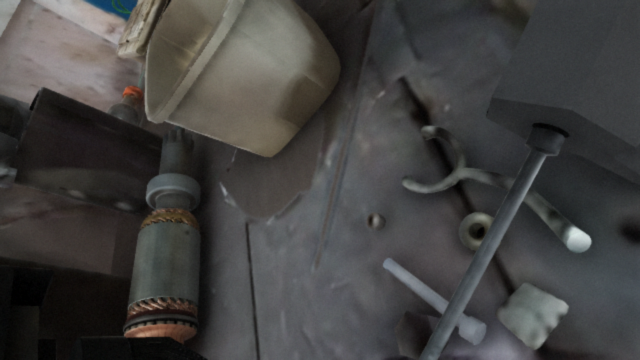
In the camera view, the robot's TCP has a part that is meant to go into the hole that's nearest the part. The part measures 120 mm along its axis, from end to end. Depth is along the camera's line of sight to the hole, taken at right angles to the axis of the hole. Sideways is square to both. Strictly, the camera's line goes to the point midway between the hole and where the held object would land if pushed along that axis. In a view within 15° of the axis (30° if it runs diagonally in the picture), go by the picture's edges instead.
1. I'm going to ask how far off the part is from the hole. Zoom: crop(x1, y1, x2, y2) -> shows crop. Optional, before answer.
crop(450, 70, 600, 220)
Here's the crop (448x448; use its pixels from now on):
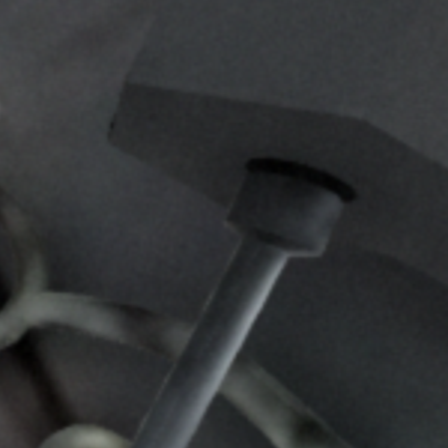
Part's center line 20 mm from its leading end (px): [177, 410]
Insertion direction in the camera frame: [0.43, -0.90, -0.02]
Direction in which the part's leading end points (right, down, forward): [0.42, -0.90, -0.10]
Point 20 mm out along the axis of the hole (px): [189, 403]
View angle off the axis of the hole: 73°
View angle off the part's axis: 78°
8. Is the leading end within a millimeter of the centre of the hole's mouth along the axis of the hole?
Yes
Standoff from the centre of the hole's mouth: 1 mm
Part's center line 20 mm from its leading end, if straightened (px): [184, 411]
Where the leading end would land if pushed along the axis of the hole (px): [299, 177]
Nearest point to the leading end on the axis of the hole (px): [295, 189]
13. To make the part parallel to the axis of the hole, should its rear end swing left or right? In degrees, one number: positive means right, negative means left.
1
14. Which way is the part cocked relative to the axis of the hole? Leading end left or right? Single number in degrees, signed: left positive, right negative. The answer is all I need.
-1
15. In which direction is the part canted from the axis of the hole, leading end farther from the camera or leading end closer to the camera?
Closer
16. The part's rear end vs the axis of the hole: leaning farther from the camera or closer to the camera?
Farther
